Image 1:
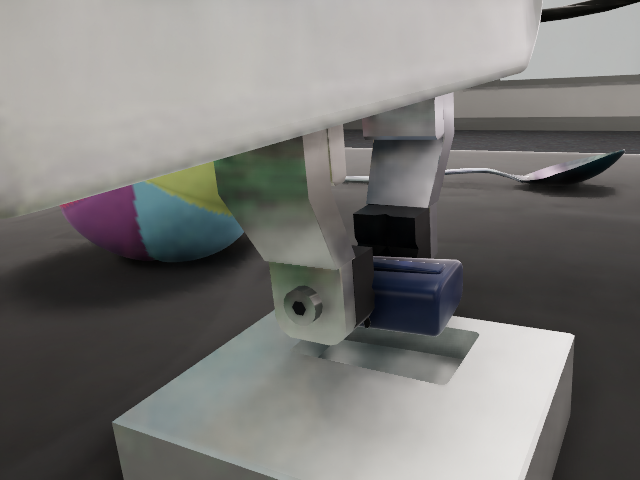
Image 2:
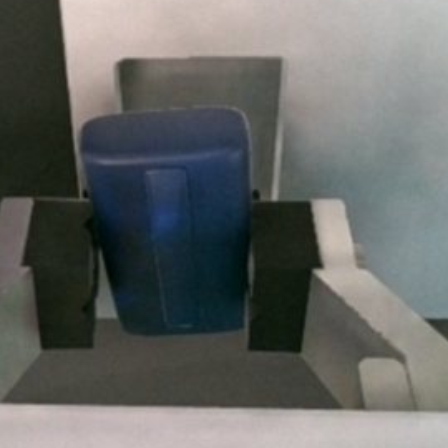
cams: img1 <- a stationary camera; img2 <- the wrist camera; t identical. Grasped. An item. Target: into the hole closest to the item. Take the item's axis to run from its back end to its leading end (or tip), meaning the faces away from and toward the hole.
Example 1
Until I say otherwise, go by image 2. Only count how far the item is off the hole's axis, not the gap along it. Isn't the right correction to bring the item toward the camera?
Yes
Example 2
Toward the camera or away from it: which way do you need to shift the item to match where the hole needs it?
Toward
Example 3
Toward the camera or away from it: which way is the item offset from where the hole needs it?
Away
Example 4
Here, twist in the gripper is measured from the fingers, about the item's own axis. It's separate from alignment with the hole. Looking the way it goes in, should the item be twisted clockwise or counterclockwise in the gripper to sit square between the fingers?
It should be twisted clockwise in the gripper.
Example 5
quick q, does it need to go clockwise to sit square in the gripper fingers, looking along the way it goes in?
yes
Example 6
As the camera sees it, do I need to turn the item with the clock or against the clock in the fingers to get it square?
with
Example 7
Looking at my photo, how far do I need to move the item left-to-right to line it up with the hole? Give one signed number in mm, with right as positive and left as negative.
+4.5 mm
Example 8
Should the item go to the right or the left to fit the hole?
It should go to the right.
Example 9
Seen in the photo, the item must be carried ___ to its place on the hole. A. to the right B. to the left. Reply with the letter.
A
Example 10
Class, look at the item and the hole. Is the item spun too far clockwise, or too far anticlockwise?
anticlockwise
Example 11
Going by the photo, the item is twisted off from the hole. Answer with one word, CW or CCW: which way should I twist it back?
CW
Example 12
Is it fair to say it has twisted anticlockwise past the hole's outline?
Yes
